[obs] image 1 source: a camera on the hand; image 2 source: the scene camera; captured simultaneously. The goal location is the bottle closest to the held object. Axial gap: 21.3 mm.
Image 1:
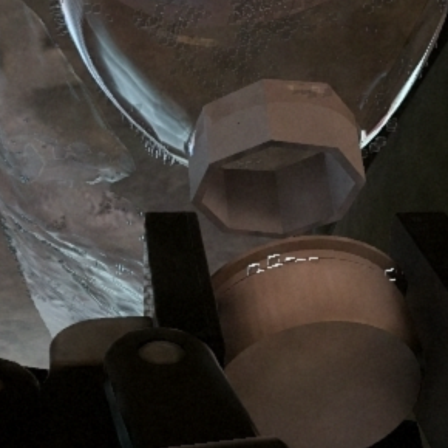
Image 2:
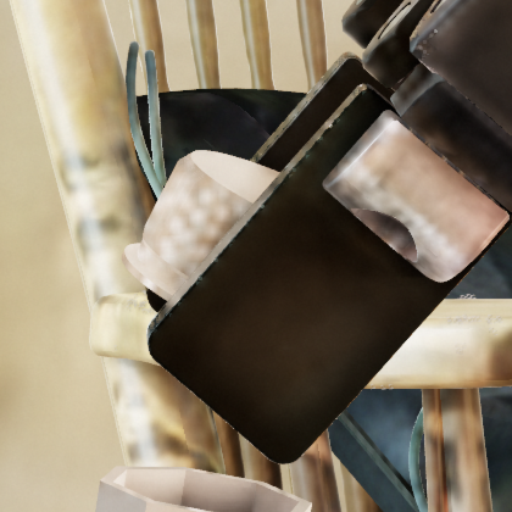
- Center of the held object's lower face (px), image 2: (241, 312)
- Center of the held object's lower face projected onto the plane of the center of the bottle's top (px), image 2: (213, 493)
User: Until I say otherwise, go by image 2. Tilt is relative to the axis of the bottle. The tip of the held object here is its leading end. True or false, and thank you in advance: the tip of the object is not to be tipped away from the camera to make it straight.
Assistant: True
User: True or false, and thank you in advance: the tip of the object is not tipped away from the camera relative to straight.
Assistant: False
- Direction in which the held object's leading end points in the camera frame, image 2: [-0.38, 0.89, 0.24]
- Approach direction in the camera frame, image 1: [0.00, -0.81, 0.59]
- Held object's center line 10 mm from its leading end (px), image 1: (313, 374)
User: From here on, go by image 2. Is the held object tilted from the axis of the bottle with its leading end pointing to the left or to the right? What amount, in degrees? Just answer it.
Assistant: Left, 16 degrees
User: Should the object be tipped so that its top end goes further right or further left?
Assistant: left
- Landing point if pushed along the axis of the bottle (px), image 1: (279, 188)
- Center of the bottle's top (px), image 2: (206, 491)
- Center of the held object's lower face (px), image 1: (296, 318)
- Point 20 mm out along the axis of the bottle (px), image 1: (292, 313)
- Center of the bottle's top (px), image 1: (277, 192)
